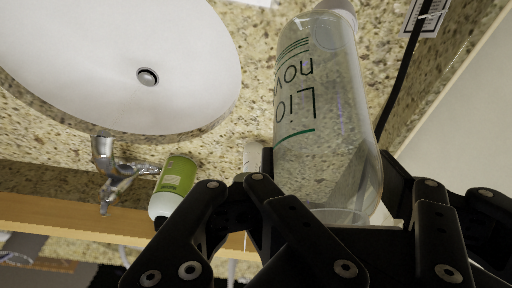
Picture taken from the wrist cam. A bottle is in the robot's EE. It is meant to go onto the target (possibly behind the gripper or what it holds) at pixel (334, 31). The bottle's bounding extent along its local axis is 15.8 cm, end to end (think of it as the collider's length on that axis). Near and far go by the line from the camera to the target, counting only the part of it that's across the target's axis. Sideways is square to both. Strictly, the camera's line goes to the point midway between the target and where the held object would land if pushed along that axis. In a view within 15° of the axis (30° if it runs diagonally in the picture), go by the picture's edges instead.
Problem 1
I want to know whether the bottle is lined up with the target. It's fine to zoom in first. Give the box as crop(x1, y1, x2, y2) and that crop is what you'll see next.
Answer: crop(230, 0, 440, 210)
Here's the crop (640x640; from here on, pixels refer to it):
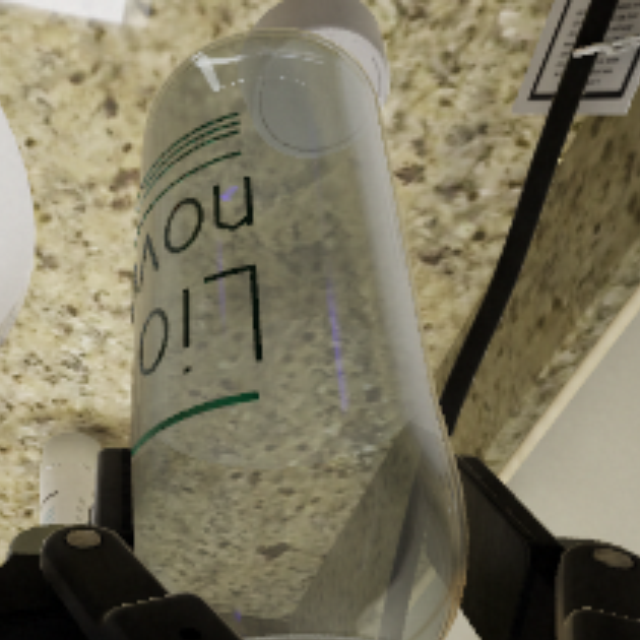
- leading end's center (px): [257, 125]
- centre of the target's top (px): [319, 96]
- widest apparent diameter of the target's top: 147 px
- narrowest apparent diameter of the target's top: 122 px
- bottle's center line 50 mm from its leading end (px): [269, 286]
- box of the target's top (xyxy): [252, 27, 389, 158]
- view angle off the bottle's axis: 41°
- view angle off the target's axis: 26°
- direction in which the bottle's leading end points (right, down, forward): [0.05, -0.87, 0.49]
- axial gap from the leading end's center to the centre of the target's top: 7 mm
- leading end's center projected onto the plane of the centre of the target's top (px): [255, 111]

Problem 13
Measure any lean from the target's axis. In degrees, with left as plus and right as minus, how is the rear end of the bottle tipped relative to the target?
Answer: +5°

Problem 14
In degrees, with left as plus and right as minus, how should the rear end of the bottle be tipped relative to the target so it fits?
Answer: -5°

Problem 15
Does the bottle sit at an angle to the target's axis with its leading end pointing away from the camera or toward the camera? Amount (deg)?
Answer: toward, 15°

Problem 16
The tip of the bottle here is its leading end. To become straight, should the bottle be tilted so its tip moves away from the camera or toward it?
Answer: It should be tilted so its tip moves away from the camera.
